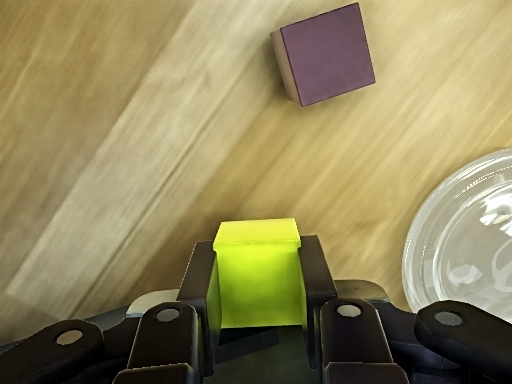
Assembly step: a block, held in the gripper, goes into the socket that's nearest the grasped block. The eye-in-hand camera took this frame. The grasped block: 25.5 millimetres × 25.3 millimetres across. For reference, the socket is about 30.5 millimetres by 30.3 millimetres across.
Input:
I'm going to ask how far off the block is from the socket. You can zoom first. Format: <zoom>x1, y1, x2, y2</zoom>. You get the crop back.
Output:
<zoom>160, 84, 460, 384</zoom>
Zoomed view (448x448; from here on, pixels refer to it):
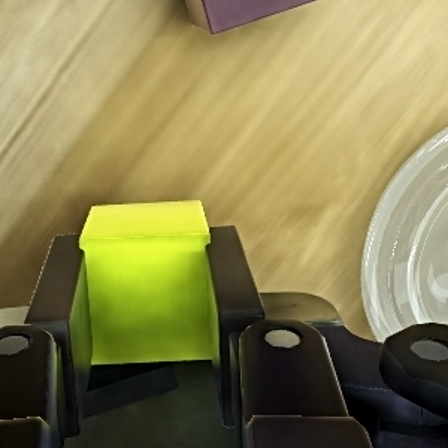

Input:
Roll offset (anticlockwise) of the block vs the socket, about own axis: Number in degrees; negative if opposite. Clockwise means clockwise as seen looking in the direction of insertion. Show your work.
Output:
Across its leading end, its midline runs from (94, 336) to (210, 331)
Matched to the socket, that would run from (94, 339) to (209, 329)
So it's rolled about 5° clockwise
So: -5

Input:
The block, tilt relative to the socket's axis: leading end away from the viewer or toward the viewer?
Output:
Toward

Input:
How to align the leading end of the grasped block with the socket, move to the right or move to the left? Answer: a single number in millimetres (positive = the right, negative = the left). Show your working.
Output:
Leading end at (152, 334), socket at (104, 365)
Gap along the axis ≈ 4.6 mm
Pushed straight in, it lands at (158, 351)
Its miss has a component of 55.3 px to the right
Scale that way ≈ 4.53 px/mm
Offset = 55.3 / 4.53 = 12.2 mm
So: -12.2

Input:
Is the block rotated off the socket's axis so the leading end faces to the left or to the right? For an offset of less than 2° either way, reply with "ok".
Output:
Left

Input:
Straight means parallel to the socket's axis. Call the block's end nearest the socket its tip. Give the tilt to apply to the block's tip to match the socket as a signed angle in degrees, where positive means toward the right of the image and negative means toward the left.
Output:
+15°
